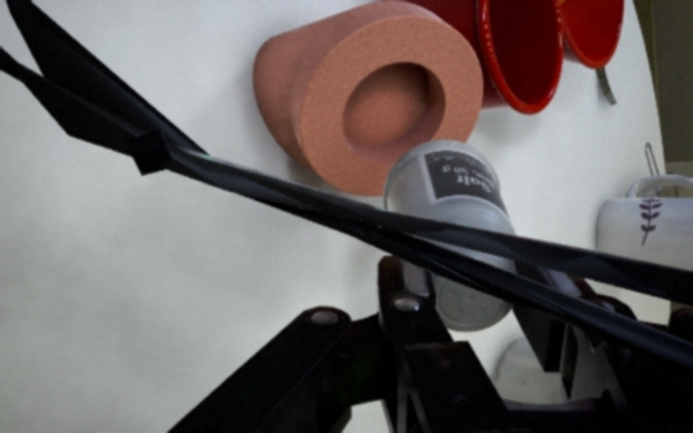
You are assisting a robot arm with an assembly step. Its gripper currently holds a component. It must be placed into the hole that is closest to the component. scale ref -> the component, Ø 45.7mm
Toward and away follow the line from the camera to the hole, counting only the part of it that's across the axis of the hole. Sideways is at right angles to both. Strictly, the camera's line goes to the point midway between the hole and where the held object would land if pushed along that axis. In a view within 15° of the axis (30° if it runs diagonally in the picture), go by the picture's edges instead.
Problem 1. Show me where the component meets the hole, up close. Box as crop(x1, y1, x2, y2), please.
crop(303, 0, 693, 390)
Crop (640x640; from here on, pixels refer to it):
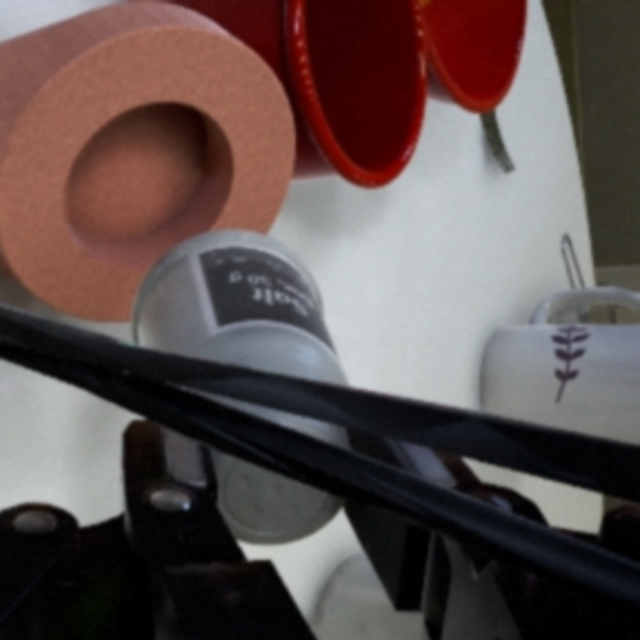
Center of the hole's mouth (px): (150, 189)
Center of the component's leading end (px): (224, 316)
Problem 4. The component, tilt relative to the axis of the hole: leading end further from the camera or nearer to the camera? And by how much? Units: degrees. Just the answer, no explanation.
20° further
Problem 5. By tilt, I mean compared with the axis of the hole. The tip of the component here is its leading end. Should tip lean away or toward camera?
toward
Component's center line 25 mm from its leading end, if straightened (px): (272, 377)
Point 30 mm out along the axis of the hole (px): (195, 244)
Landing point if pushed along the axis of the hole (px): (159, 233)
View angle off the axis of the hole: 35°
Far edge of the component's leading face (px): (272, 383)
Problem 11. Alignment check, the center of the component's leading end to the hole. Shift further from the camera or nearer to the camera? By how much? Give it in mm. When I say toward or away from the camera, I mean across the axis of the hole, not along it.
13.5 mm nearer
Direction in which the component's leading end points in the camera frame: [0.03, -0.46, 0.89]
